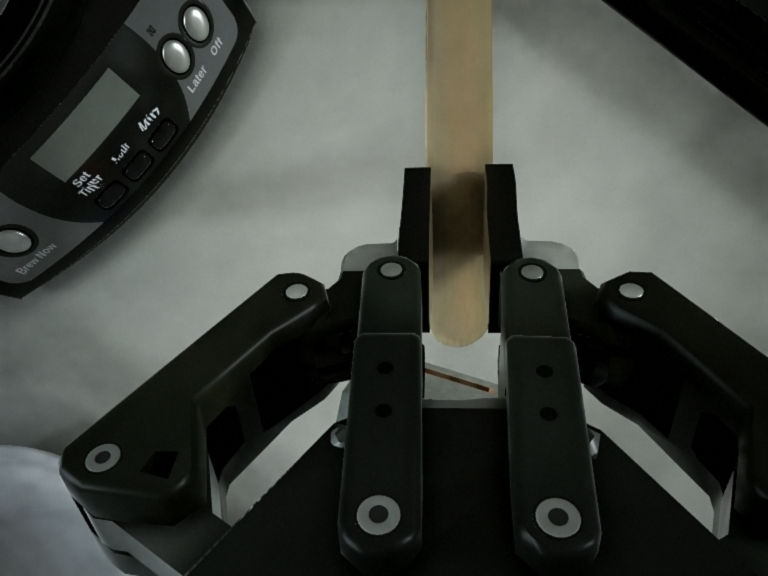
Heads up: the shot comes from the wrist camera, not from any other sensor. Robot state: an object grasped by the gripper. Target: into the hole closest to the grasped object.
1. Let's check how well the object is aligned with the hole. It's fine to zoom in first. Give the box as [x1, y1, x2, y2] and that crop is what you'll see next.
[360, 150, 670, 460]
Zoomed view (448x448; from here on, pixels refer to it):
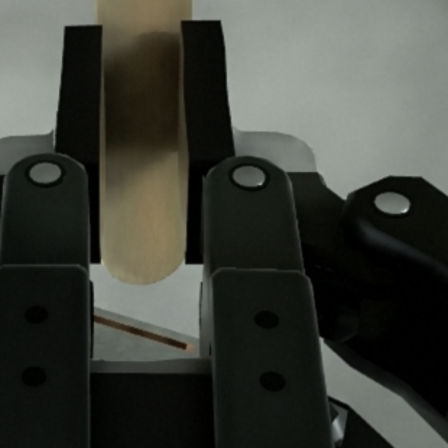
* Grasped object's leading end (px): (144, 283)
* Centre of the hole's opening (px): (138, 332)
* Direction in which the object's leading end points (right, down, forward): [0.04, 0.90, 0.44]
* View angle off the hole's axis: 62°
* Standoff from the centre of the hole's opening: 4.8 mm
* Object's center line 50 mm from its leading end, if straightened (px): (210, 35)
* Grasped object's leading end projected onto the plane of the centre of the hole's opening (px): (138, 304)
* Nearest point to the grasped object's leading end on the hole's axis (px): (144, 309)

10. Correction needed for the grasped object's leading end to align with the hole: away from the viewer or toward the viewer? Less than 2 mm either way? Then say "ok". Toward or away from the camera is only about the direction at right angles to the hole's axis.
Toward

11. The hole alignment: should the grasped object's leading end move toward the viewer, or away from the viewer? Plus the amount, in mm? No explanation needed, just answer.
Toward, 10.9 mm

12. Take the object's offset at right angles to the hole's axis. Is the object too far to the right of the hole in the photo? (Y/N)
N

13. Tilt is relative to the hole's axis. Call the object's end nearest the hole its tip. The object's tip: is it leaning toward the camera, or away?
away

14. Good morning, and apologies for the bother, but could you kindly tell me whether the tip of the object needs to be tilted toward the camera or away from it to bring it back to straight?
Toward

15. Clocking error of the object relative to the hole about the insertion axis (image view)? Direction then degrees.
CCW 24 deg

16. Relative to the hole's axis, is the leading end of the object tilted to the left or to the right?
Right

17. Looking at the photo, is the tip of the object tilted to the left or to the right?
To the right.

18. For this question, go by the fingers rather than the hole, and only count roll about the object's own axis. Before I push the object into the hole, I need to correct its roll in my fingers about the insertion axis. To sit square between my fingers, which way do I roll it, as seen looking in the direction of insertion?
Clockwise

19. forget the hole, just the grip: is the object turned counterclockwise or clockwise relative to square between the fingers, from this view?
counterclockwise
